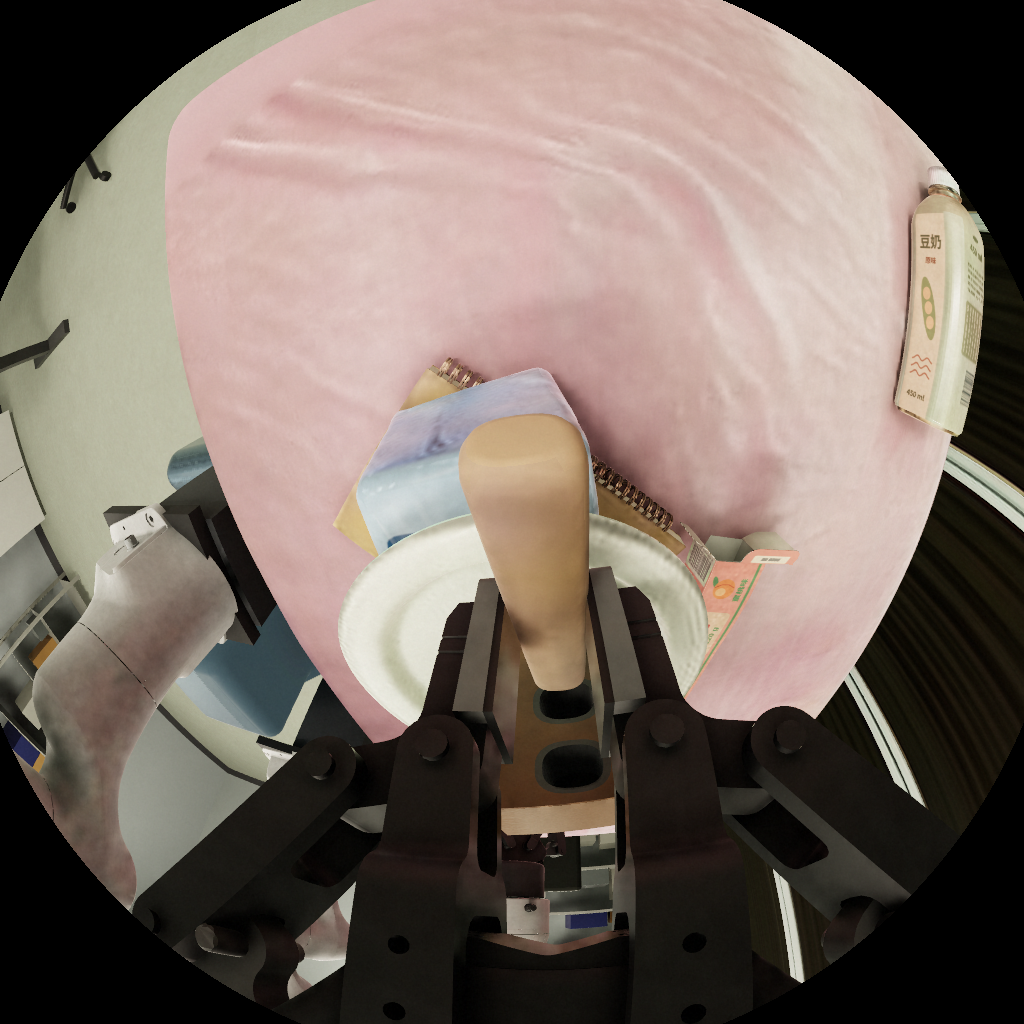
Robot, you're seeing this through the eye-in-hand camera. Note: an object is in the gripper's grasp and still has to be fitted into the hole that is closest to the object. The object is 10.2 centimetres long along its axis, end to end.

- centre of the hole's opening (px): (566, 700)
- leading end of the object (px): (559, 673)
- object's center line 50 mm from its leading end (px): (549, 614)

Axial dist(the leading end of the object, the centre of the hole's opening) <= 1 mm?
no
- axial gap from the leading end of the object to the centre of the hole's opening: 22.1 mm
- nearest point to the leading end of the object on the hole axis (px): (559, 668)
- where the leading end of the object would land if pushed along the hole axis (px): (565, 705)

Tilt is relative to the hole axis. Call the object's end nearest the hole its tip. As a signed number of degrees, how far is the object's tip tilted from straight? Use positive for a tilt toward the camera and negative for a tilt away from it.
-20°

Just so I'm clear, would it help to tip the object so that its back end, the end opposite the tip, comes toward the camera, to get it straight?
No

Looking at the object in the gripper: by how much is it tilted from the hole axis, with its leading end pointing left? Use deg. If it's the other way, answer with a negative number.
1

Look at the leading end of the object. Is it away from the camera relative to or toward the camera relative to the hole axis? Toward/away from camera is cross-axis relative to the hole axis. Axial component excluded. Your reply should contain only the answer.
toward

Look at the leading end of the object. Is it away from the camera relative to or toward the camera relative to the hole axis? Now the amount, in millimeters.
toward, 2.2 mm
